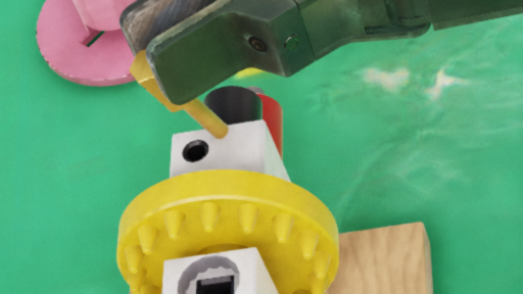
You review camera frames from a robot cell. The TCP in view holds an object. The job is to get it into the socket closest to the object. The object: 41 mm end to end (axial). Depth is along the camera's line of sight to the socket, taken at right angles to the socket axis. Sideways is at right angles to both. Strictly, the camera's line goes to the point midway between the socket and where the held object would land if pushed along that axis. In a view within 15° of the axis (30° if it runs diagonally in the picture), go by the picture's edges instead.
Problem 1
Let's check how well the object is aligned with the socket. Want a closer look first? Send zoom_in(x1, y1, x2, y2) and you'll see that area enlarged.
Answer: zoom_in(150, 50, 280, 180)
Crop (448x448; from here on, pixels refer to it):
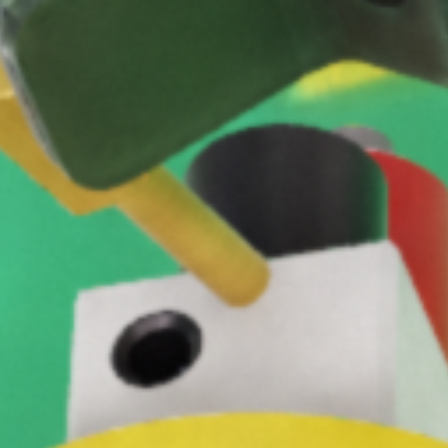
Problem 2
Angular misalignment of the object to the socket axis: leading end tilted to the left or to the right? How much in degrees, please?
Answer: 15° right
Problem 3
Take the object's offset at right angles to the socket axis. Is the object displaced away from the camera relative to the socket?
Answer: Yes
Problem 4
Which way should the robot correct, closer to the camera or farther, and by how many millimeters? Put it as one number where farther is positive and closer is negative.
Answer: -1 mm
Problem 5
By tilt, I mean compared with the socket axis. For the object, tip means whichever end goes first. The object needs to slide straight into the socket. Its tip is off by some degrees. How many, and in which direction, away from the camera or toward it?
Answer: 3 degrees, away from the camera.
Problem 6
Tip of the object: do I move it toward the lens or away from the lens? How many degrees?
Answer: Toward the lens, 3°
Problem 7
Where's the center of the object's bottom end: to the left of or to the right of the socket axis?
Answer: right
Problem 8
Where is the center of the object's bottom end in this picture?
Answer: (248, 285)
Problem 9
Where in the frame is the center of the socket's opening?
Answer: (156, 349)
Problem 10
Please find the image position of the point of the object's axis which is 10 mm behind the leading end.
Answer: (188, 230)
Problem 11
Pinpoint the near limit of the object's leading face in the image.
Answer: (259, 306)
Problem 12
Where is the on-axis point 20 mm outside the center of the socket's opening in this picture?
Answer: (81, 197)
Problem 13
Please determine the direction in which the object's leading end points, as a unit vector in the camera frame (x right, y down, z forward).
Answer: [0.47, 0.44, 0.77]
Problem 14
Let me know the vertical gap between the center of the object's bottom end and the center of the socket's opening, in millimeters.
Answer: 1
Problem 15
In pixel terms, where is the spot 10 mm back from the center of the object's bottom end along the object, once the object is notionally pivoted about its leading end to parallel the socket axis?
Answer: (213, 209)
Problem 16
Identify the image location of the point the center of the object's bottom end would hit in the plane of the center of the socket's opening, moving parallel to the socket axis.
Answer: (252, 292)
